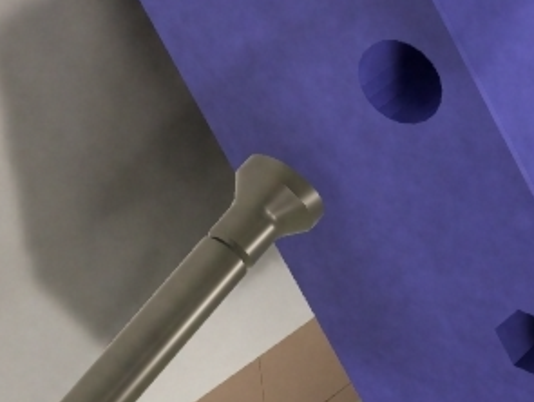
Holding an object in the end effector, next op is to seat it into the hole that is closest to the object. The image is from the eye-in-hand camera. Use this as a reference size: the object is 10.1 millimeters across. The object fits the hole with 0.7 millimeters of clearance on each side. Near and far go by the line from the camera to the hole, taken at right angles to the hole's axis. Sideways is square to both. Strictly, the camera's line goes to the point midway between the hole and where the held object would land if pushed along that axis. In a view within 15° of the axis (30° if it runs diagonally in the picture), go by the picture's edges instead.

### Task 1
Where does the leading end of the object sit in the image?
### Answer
[287, 183]
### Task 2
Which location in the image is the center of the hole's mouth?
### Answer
[398, 82]
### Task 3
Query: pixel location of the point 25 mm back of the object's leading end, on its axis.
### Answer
[141, 351]
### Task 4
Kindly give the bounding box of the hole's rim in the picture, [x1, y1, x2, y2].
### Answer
[358, 39, 441, 123]
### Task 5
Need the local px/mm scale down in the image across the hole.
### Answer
8.2
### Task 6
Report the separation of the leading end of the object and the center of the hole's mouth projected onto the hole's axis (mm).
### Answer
25.3 mm
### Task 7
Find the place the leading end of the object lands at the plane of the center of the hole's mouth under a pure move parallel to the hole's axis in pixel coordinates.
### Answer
[423, 80]
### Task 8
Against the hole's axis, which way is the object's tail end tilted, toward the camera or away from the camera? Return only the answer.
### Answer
Away
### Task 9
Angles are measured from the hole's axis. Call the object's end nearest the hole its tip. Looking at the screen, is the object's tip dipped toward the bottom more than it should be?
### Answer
No
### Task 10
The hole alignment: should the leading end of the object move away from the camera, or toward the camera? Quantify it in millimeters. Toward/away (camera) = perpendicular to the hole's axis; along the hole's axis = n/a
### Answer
Away, 3.0 mm
